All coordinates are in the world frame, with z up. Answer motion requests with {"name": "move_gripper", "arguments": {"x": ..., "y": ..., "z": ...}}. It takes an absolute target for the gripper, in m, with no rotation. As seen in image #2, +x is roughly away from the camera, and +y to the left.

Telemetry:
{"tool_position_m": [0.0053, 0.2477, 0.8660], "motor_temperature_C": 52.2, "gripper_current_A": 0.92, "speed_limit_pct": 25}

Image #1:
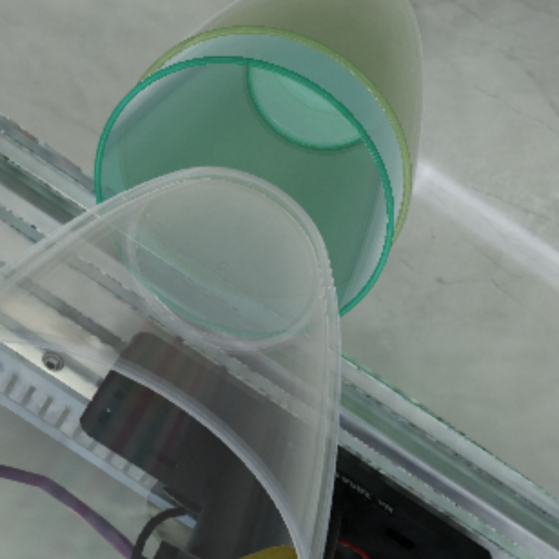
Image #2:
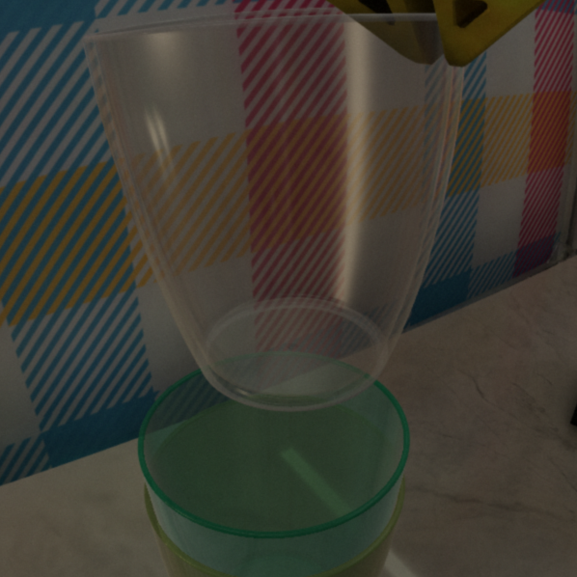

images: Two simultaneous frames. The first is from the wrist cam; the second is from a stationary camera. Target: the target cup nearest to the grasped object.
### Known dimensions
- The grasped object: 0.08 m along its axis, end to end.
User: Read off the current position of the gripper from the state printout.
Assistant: [0.0053, 0.2477, 0.8660]

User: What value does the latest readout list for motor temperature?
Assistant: 52.2 C
